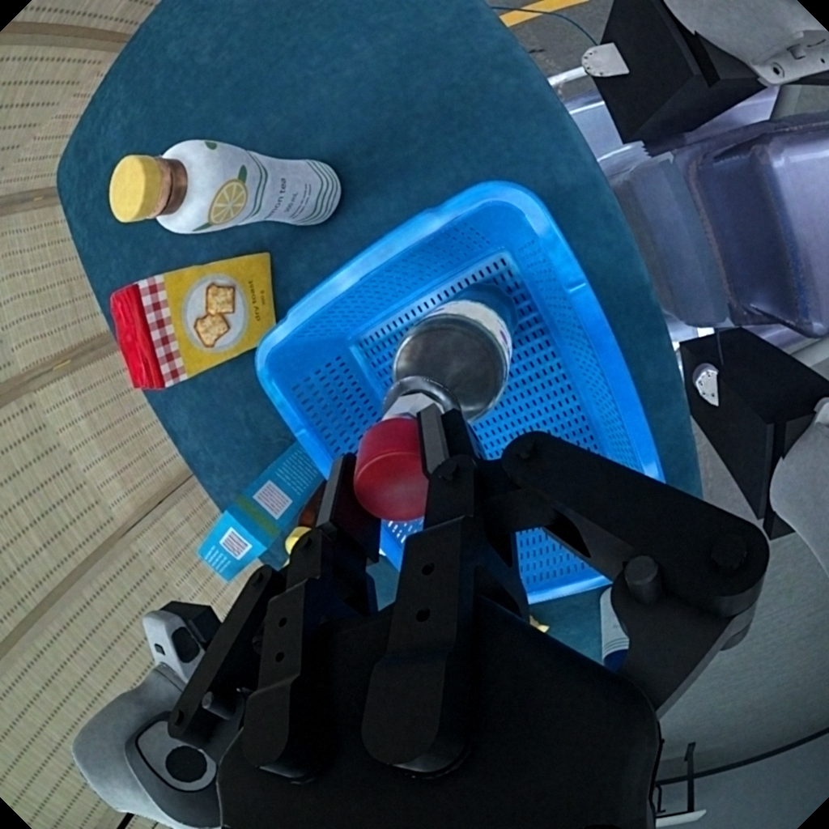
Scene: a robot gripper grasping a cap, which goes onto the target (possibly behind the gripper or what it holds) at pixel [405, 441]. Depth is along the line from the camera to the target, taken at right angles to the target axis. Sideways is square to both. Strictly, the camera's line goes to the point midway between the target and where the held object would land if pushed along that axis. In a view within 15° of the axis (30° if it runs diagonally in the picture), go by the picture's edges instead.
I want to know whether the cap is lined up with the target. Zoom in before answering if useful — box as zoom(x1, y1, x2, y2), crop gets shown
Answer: zoom(330, 370, 450, 490)
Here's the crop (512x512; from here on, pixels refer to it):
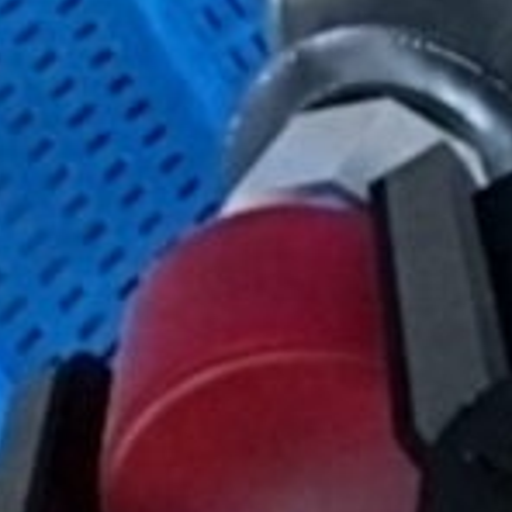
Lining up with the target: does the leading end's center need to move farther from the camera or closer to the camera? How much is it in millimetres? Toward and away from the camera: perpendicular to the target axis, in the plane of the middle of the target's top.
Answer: Closer, 2.4 mm
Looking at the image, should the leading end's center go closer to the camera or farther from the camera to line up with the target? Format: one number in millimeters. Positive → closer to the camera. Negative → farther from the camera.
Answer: 2.4
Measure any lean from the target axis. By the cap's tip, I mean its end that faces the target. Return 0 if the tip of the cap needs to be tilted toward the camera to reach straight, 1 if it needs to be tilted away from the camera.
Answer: 0
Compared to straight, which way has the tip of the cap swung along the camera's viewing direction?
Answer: Away from the camera
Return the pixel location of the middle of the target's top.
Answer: [321, 305]
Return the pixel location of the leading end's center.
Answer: [296, 360]
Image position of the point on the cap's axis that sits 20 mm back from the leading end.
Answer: [298, 505]
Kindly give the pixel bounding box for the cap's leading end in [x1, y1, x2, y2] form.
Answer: [119, 202, 471, 500]
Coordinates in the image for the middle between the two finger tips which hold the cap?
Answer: [291, 390]
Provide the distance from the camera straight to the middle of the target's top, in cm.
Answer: 14.2 cm
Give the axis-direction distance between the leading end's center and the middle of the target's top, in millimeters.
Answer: 5.2 mm
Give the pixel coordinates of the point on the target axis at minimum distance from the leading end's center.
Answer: [301, 336]
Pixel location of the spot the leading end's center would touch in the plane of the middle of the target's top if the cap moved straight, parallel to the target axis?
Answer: [315, 329]
